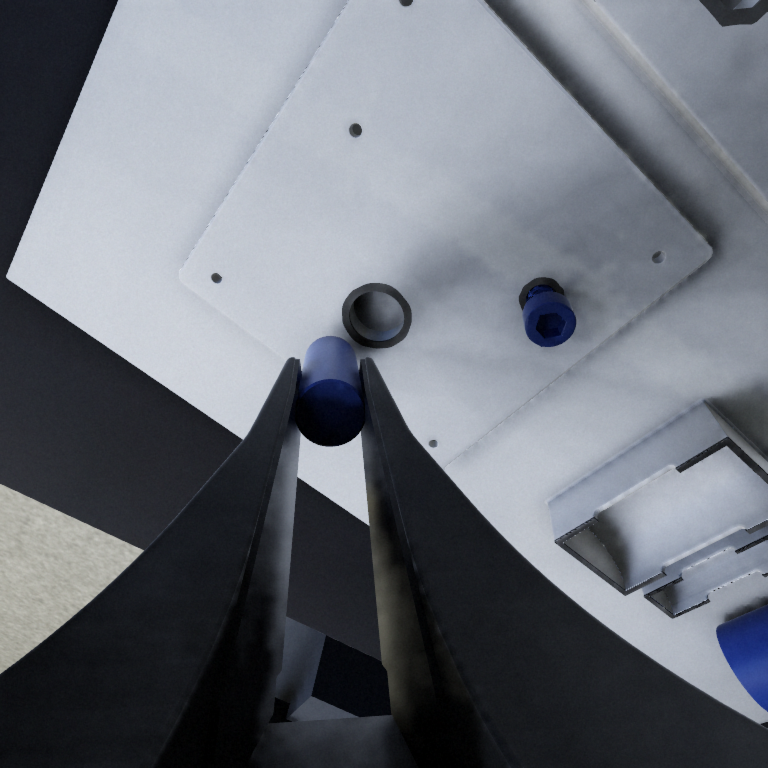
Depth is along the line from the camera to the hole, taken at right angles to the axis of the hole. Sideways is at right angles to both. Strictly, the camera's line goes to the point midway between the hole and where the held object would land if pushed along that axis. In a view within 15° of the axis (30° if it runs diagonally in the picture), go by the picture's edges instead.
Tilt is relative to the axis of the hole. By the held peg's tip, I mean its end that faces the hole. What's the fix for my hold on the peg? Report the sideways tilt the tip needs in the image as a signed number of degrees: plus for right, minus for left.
7°

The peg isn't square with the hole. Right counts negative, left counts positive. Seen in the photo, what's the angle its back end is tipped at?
-7°

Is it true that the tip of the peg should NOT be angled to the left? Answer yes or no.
yes

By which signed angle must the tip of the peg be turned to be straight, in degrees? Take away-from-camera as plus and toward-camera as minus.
-19°

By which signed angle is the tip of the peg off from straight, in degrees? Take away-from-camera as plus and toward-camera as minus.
+19°

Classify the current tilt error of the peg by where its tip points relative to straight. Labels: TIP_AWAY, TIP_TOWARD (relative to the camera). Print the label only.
TIP_AWAY

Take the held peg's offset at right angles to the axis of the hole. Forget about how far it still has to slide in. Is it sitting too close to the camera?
No

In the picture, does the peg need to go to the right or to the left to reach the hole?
It needs to go to the right.

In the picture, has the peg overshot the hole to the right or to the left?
It has overshot to the left.

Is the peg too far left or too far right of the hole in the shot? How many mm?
Left, 8.2 mm
